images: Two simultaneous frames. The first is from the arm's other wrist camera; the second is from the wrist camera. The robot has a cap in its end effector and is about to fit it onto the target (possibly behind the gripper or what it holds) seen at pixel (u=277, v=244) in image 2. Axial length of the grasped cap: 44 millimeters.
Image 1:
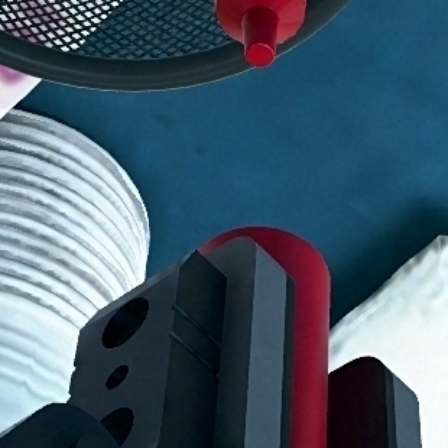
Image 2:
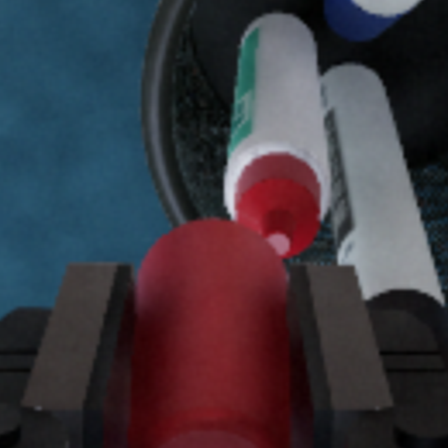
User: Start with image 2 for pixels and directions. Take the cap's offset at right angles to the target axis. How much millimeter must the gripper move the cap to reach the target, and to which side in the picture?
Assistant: 8.4 mm to the right
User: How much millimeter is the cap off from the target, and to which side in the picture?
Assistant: 8.4 mm to the left
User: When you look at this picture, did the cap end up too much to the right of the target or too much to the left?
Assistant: left
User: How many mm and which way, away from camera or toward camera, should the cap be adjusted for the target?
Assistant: 7.0 mm away from the camera.
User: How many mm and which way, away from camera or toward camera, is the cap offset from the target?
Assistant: 7.0 mm toward the camera.
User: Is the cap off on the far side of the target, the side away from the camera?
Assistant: No
